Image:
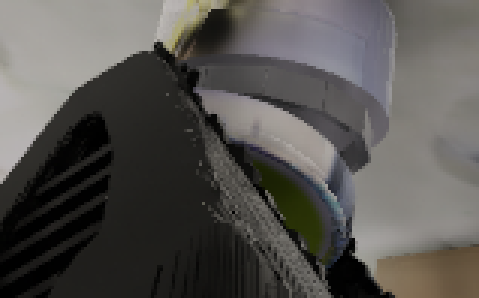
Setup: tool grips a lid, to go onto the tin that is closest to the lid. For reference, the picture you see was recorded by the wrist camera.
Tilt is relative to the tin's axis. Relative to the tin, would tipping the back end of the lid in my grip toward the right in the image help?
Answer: Yes
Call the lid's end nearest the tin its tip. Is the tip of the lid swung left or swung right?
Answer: It's swung right.
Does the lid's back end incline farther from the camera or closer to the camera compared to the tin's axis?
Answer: Closer
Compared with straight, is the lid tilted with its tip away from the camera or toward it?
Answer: It's tilted with its tip away from the camera.
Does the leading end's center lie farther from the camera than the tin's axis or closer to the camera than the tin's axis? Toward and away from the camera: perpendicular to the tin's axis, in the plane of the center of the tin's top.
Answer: Closer
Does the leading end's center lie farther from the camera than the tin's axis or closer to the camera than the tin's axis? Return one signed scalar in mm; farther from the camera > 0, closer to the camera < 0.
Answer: -4
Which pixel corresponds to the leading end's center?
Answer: (217, 182)
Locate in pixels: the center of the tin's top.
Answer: (260, 145)
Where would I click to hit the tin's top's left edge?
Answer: (150, 127)
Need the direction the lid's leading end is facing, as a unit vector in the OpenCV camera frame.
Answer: [0.15, -0.67, 0.72]
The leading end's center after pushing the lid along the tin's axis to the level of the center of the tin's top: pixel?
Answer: (226, 128)
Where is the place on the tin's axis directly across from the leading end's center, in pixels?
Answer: (251, 198)
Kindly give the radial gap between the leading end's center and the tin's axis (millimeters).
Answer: 7 mm
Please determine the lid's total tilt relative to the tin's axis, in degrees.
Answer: 18°
